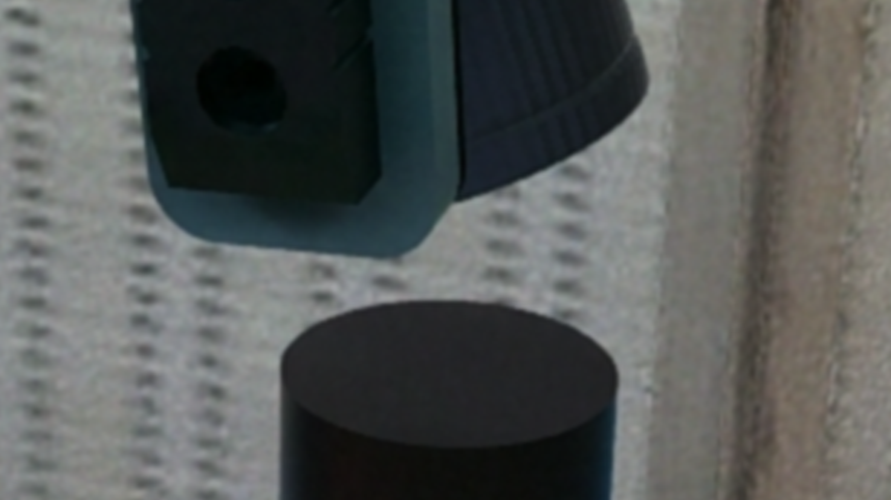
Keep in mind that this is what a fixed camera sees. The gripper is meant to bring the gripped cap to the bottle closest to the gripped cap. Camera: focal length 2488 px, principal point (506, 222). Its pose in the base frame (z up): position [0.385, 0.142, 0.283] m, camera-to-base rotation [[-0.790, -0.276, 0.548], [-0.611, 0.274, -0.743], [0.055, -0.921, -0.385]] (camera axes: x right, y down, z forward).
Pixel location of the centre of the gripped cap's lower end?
(452, 143)

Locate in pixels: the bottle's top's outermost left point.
(278, 359)

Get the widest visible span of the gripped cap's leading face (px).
415

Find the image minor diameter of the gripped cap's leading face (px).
122

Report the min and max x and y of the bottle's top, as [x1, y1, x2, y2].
[282, 297, 619, 448]

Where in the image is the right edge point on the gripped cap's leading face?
(653, 87)

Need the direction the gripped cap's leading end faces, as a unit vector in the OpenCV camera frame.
[0.28, 0.90, 0.33]

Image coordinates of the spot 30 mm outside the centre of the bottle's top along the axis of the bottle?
(467, 20)

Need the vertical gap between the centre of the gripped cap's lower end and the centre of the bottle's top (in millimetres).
19.8

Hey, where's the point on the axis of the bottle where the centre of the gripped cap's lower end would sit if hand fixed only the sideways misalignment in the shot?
(461, 143)

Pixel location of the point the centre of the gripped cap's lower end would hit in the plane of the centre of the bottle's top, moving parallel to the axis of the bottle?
(441, 367)

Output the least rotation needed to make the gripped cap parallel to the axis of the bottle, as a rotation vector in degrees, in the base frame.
[10, -17, 0]

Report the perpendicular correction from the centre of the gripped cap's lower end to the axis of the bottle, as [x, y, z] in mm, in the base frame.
[-0.5, -0.4, 0.0]

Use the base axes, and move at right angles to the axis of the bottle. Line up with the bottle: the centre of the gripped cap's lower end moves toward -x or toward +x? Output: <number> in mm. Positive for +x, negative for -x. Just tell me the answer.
-0.5

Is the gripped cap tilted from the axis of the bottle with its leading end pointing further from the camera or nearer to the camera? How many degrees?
3° nearer

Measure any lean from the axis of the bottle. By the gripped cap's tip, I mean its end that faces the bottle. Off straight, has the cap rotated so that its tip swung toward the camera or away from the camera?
Toward the camera
